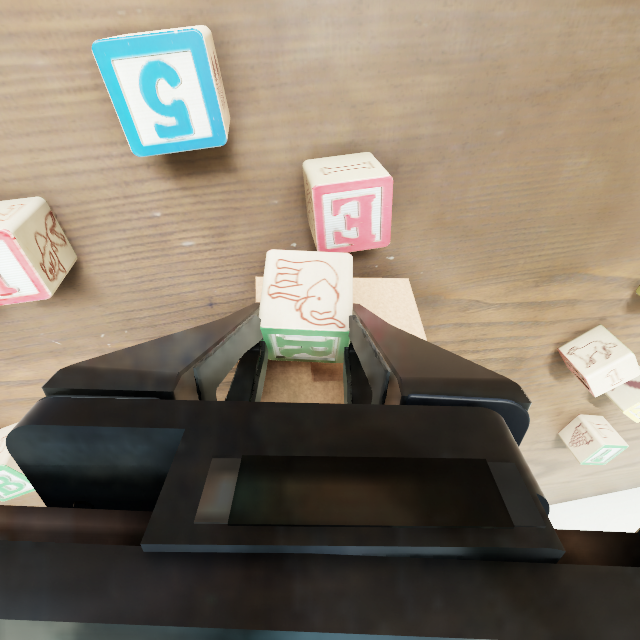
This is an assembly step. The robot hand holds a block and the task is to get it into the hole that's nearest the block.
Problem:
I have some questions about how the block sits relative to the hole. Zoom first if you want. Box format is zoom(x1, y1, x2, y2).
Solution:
zoom(170, 120, 470, 420)
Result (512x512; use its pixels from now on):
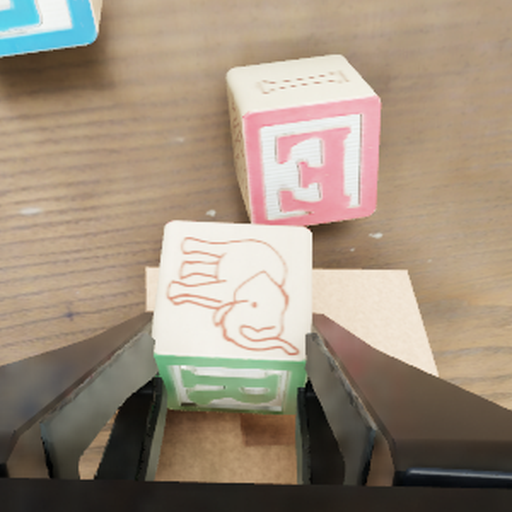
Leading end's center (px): (235, 352)
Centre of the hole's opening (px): (298, 386)
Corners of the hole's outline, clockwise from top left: (231, 334), (346, 333), (370, 441), (243, 446)
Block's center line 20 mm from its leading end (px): (234, 311)
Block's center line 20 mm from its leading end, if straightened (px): (248, 301)
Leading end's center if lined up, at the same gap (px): (307, 365)
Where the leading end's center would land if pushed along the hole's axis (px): (230, 373)
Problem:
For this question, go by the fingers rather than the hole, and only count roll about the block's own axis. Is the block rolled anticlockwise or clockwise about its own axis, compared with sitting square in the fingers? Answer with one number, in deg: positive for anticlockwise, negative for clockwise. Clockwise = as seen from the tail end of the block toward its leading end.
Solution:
-0.3
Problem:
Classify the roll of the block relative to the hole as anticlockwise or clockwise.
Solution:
Clockwise
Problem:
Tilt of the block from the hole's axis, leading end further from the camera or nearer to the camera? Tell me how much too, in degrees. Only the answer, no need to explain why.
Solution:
9.2° further
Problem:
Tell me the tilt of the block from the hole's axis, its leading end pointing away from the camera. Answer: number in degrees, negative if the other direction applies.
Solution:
9.2
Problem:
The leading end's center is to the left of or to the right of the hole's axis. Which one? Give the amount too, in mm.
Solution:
17 mm left
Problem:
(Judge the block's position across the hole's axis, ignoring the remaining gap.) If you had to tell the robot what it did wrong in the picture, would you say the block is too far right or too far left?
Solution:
I'd say it's too far left.
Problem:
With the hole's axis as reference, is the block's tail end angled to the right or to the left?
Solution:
Left
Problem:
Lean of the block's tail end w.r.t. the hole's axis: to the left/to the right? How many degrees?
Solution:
5.3° left
